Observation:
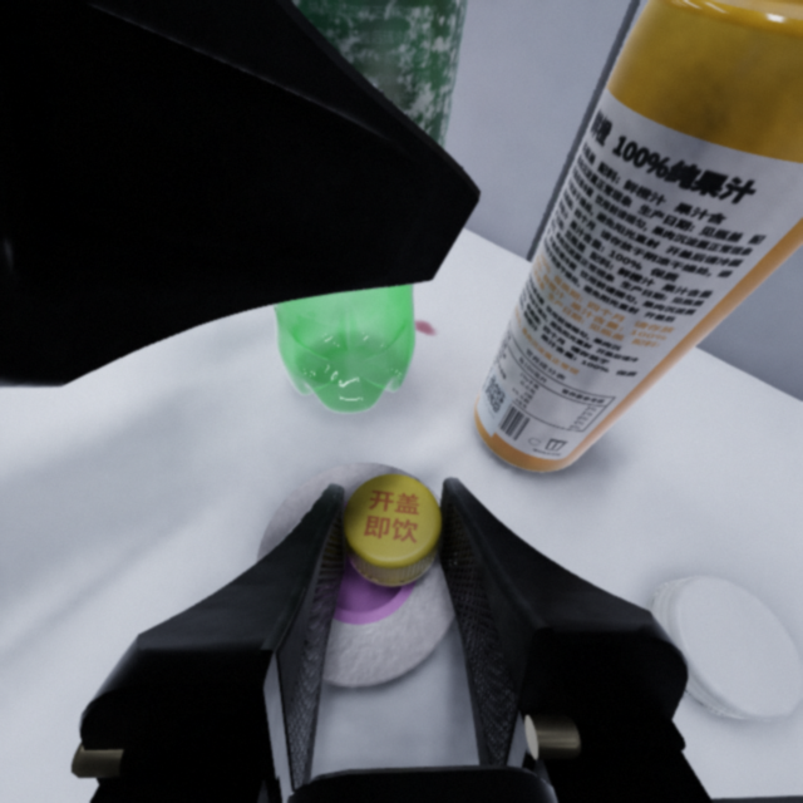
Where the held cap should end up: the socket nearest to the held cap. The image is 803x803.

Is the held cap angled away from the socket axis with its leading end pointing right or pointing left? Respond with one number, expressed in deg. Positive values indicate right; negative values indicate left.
2
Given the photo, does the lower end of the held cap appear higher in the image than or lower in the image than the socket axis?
higher
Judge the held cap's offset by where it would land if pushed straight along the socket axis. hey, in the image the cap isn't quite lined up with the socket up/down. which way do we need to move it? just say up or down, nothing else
down
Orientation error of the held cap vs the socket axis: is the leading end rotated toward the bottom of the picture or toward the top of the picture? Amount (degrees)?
7° down
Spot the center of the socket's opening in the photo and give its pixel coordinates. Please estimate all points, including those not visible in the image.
(362, 556)
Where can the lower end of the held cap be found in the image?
(391, 537)
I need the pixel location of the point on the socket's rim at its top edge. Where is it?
(365, 507)
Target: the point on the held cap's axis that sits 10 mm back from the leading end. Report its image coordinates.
(392, 524)
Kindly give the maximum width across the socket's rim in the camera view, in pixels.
105
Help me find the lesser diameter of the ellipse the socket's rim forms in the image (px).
97
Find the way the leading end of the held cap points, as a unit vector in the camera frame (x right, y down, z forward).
[-0.04, 0.67, 0.74]
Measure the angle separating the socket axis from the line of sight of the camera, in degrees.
12
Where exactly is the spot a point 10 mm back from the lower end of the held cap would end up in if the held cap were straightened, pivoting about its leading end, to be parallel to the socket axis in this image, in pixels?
(393, 528)
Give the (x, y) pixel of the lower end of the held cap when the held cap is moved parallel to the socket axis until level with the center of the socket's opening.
(391, 540)
